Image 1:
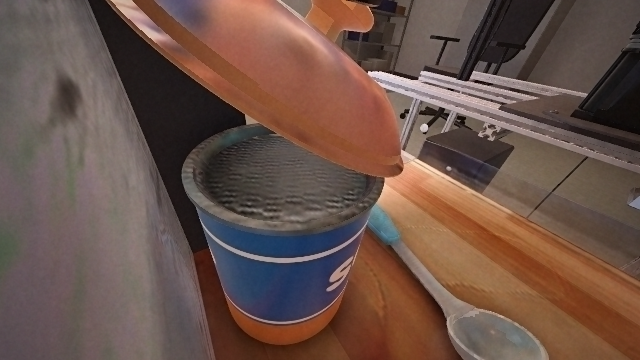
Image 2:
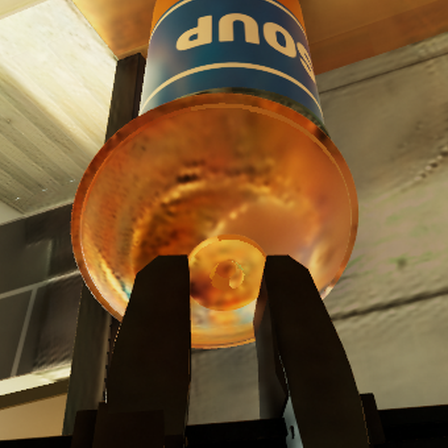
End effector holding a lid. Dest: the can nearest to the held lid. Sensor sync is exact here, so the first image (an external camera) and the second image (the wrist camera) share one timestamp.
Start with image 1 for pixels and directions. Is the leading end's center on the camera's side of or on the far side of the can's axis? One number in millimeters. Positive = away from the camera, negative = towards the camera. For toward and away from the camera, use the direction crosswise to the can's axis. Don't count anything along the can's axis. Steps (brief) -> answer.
Image 1: leading end at (293, 78), can at (290, 156)
Image 2: leading end at (221, 230), can at (233, 166)
Let g be the gap along the axis, d the offset away from image 1's camera, and s the offset to the right in image 1
s ≈ 0.4 mm
In image 1 it looks 23.6 mm out along the axis: 0.87 g + 0.5 d = 23.6
In image 2 it looks -4.1 mm across the axis (right is positive): -0.99 d + 0.11 s = -4.1
Solving: g = 24.7 mm, d = 4.2 mm
=> 4.2
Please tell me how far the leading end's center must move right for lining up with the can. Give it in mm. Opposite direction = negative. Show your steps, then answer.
Leading end at (293, 78), can at (290, 156)
Gap along the axis ≈ 24.9 mm
Pushed straight on, it lands at (291, 151)
Its miss has a component of 1.2 px right
Scale that way ≈ 2.77 px/mm
Offset = 1.2 / 2.77 = 0.4 mm
=> -0.4
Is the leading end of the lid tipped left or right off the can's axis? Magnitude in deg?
Left, 28°
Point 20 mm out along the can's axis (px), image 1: (291, 98)
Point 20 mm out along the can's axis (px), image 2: (235, 217)
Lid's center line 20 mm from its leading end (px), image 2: (226, 267)
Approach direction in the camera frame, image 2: [-0.10, -0.73, 0.68]
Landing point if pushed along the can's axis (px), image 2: (221, 165)
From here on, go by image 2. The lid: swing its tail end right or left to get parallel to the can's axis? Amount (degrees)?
Left, 3°
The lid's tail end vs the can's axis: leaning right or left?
Right
